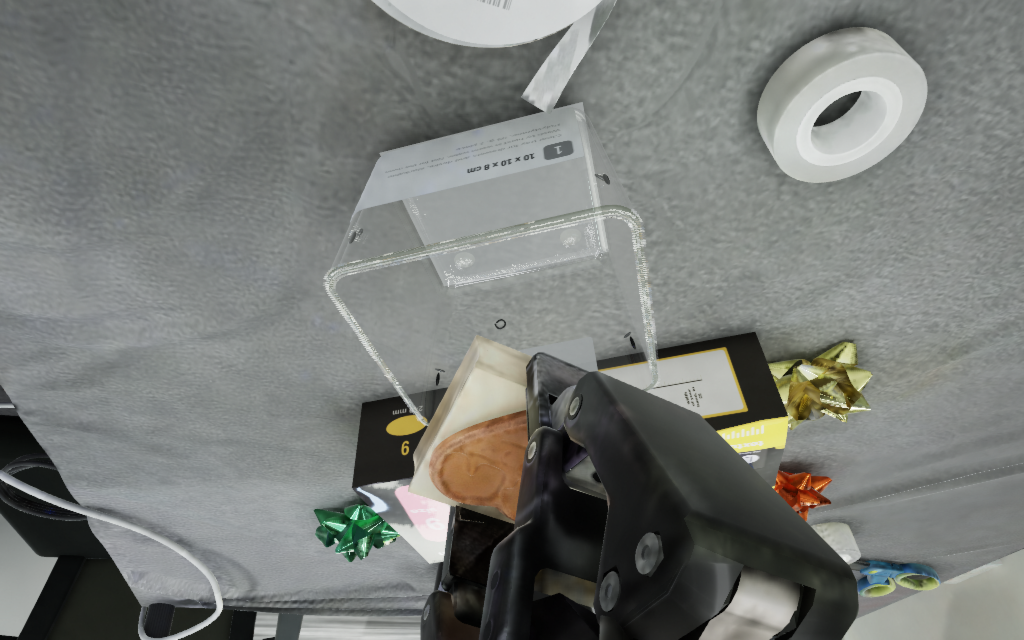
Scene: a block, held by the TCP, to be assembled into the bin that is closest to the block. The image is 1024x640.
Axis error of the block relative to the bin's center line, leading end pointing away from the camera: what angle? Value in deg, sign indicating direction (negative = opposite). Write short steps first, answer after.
If it were straight, the block would be seen about 59° from end-on
It's seen about 39° from end-on
Its tail end leans 59 - 39 = 20° closer to the camera, so its leading end points farther from the camera
Answer: 20
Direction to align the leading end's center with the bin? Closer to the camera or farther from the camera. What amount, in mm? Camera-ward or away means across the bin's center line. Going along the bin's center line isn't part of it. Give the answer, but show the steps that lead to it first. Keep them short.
Leading end at [515, 423], bin at [510, 342]
Gap along the axis ≈ 32.7 mm
Pushed straight in, it lands at [510, 344]
Its miss has a component of 2.0 px farther from the camera
Scale that way ≈ 1.74 px/mm
Offset = 2.0 / 1.74 = 1.1 mm
Answer: 1.1 mm closer
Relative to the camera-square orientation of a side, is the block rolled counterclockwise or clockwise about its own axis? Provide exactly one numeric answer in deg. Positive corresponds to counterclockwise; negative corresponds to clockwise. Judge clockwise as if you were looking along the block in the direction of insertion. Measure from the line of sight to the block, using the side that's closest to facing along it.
-29
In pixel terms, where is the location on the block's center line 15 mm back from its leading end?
[517, 454]
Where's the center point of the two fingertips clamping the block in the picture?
[519, 432]
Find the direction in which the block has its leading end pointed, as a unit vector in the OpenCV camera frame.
[-0.04, -0.49, 0.87]
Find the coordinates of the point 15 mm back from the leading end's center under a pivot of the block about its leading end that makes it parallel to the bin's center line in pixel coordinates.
[518, 465]
